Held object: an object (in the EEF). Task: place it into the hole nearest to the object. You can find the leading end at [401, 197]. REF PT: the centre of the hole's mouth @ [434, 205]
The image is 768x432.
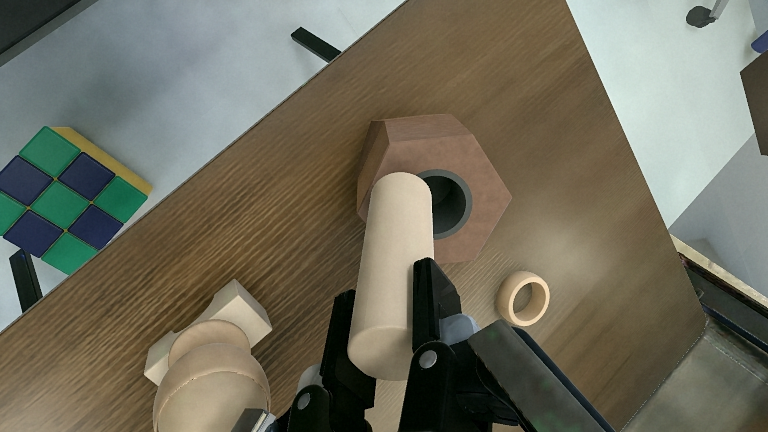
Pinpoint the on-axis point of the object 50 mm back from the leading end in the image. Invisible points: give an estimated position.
[397, 269]
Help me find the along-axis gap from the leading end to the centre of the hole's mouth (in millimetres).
4.1 mm
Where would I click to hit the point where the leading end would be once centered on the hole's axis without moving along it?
[435, 208]
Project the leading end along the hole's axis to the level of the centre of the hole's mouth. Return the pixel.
[400, 194]
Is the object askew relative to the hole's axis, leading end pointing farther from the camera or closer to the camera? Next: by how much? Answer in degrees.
Closer, 12°
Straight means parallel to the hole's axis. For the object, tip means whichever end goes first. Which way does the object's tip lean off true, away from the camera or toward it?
Toward
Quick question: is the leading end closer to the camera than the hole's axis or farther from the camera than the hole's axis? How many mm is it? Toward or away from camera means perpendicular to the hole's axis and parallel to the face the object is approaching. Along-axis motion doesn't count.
Closer, 11.5 mm
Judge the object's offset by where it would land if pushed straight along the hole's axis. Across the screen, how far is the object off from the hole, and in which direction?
14.5 mm to the left
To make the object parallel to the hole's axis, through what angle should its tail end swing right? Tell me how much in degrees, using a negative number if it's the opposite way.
+10
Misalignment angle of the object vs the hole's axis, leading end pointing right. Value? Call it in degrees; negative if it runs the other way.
+10
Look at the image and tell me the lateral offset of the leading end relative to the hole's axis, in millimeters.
18.5 mm
